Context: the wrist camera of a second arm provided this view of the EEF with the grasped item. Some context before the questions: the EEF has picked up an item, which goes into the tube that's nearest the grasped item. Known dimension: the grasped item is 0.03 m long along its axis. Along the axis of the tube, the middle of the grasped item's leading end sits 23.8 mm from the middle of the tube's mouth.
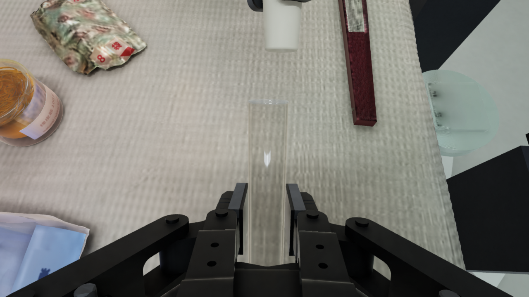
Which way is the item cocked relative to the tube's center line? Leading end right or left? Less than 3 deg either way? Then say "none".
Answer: none
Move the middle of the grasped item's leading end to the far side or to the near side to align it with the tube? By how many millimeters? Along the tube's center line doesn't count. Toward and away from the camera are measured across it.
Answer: Unclear from this view: somewhere between 8.0 mm to the near side and 22.0 mm to the far side. I'd look again from closer, or from another side.
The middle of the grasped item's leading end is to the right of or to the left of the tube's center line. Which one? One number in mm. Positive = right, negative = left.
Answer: 5.9
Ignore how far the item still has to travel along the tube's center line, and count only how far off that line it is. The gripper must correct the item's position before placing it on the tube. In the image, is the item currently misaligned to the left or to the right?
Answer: To the right
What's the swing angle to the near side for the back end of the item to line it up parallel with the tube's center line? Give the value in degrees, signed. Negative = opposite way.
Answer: 0
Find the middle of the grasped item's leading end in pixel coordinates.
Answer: (281, 51)
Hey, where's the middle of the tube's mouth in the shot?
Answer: (268, 100)
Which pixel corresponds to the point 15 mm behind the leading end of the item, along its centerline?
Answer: (282, 18)
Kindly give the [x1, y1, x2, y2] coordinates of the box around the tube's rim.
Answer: [250, 99, 285, 101]
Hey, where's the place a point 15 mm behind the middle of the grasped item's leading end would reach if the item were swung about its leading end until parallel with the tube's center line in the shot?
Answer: (282, 18)
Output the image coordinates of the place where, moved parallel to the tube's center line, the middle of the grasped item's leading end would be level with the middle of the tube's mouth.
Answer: (280, 100)
